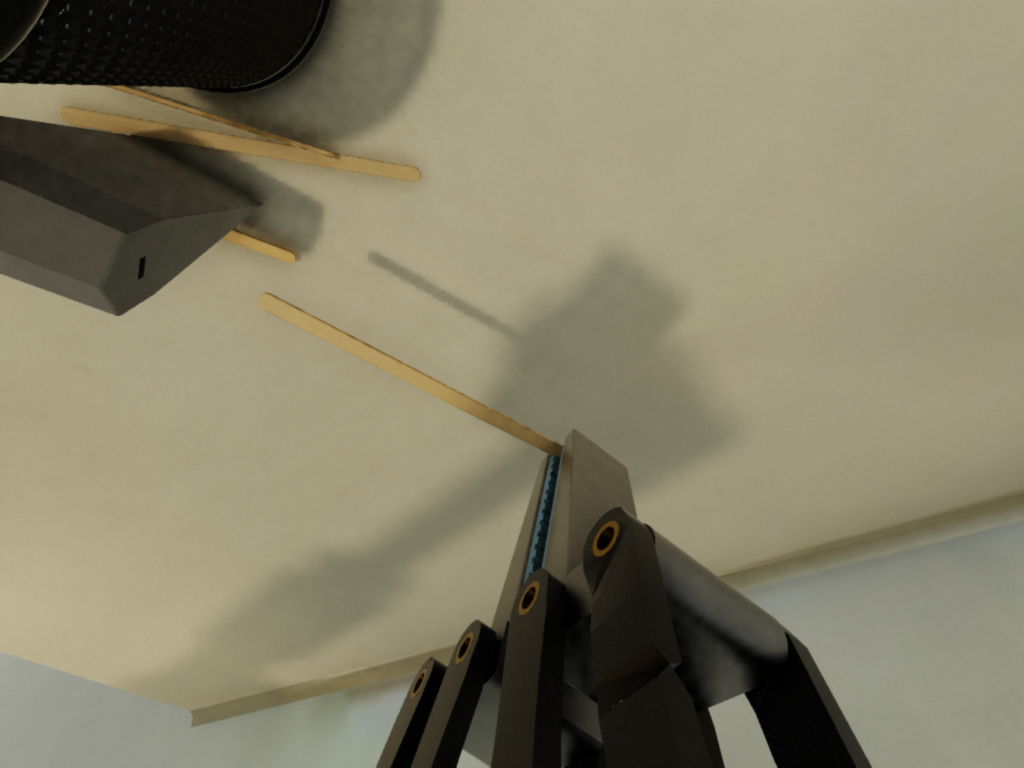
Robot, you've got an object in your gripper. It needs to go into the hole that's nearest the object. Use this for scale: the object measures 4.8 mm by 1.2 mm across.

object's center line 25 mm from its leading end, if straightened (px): [353, 337]
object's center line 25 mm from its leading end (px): [350, 344]
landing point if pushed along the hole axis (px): [157, 254]
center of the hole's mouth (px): [141, 267]
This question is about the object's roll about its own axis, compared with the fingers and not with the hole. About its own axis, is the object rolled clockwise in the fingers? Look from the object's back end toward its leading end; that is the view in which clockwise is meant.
yes
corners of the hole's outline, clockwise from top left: [139, 258], [145, 255], [143, 276], [137, 279]
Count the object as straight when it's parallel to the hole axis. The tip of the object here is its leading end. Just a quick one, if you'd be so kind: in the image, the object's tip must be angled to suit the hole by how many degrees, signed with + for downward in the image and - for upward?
+4.9°
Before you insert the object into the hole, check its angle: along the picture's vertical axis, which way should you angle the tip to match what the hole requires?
Down
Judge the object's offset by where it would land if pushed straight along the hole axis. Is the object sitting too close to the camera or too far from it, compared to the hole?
Too far
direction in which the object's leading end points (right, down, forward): [-0.83, -0.46, -0.32]
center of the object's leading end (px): [258, 297]
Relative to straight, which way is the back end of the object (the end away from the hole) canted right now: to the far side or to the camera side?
Camera side
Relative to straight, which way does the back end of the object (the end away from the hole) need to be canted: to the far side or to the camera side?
Far side
